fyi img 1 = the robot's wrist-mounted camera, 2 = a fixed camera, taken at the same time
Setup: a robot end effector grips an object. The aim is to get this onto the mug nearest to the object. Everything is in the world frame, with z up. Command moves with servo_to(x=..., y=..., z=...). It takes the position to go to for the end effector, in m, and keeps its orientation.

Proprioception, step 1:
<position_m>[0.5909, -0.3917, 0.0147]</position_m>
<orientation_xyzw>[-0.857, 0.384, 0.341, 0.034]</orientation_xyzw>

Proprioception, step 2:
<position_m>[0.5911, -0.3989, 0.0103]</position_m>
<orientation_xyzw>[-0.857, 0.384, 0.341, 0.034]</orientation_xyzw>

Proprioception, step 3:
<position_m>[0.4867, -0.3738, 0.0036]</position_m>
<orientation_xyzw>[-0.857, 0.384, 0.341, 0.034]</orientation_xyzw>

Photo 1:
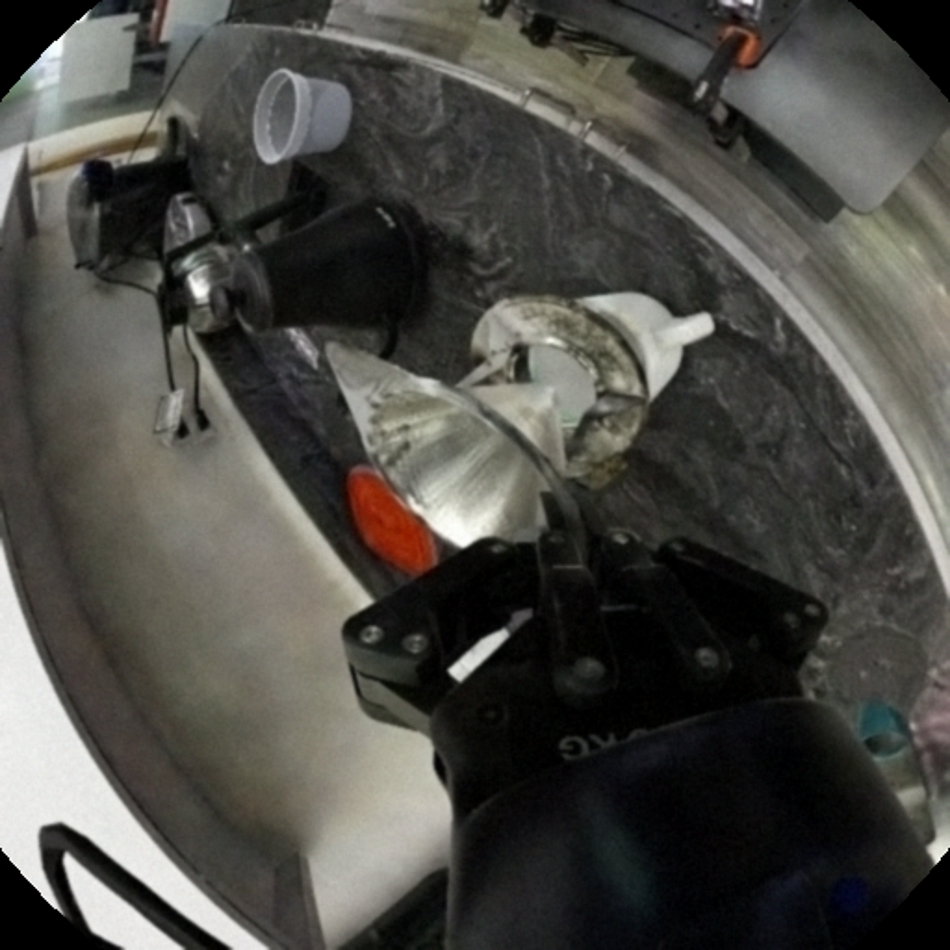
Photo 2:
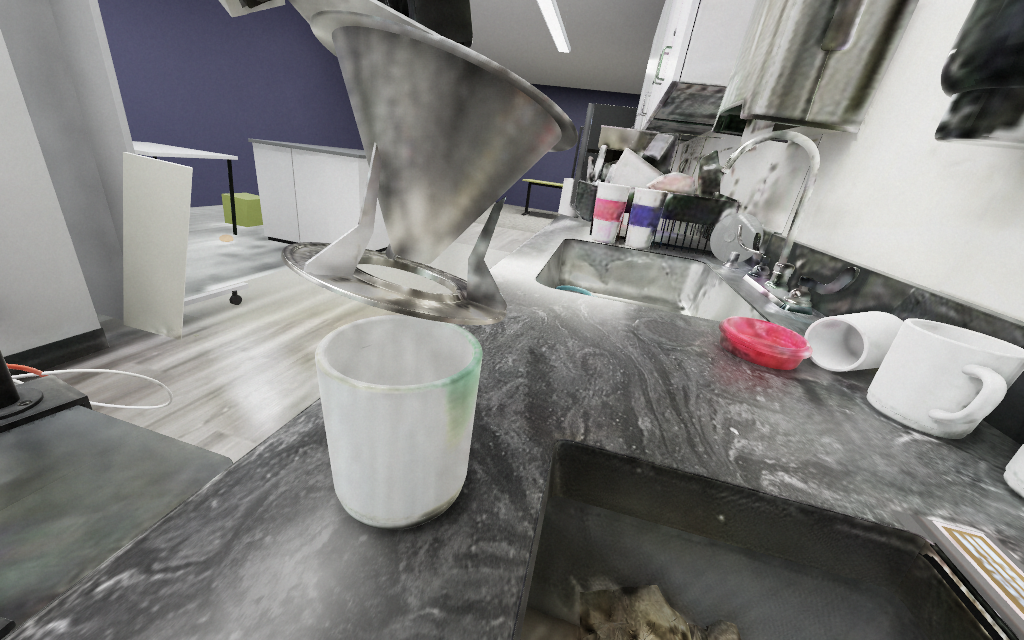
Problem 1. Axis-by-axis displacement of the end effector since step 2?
[-0.1044, 0.0251, -0.0067]
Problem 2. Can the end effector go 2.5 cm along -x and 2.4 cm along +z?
servo_to(x=0.4617, y=-0.3738, z=0.0276)
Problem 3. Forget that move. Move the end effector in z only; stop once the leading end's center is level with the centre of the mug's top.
servo_to(x=0.4867, y=-0.3738, z=-0.0307)
